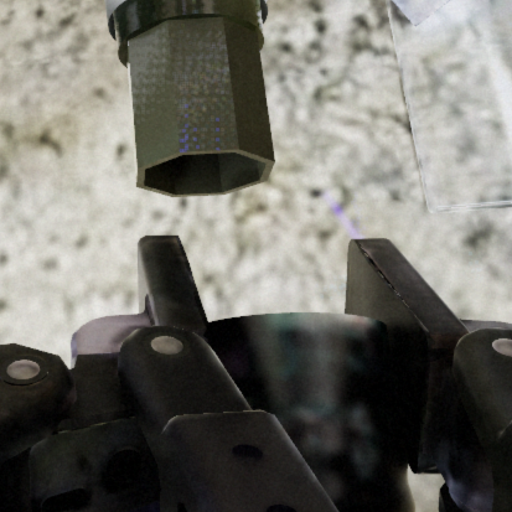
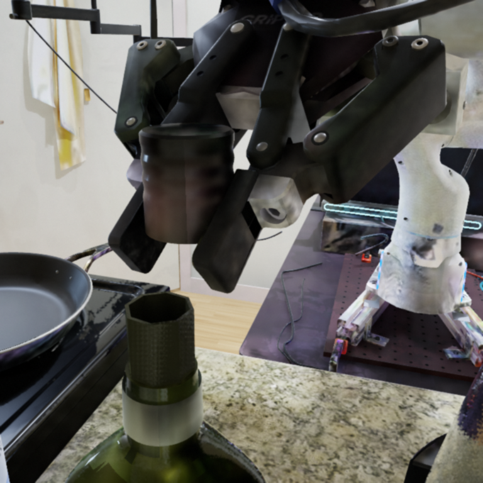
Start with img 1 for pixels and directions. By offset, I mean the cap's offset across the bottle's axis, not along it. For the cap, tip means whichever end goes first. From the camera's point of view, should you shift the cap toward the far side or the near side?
The far side
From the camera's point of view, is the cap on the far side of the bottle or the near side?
The near side
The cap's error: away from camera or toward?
Toward the camera.
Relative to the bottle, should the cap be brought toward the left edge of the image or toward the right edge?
It should be brought toward the left edge.
